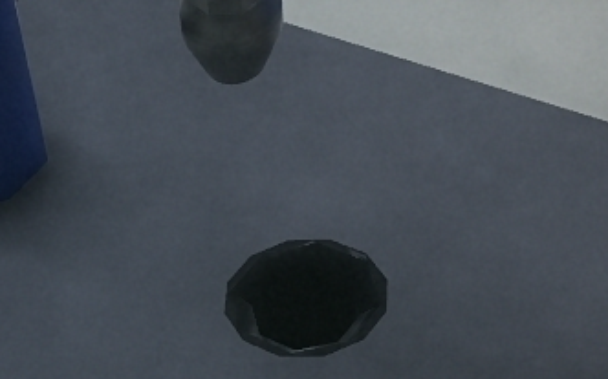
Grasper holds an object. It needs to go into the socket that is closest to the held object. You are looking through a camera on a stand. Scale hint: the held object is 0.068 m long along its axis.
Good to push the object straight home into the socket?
Not yet. Swing the object's upper end 7 degrees farther from the camera, pivoting on its bottom. Move the object 5.4 mm right and 4.2 mm closer to the camera. Then guide it straight in.
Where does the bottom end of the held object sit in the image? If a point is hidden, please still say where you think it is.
[236, 63]
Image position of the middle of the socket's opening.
[305, 296]
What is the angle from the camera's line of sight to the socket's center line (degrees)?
44
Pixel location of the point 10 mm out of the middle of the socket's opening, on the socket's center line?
[304, 215]
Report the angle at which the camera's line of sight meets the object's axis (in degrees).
46
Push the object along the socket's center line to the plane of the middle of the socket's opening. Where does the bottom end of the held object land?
[247, 268]
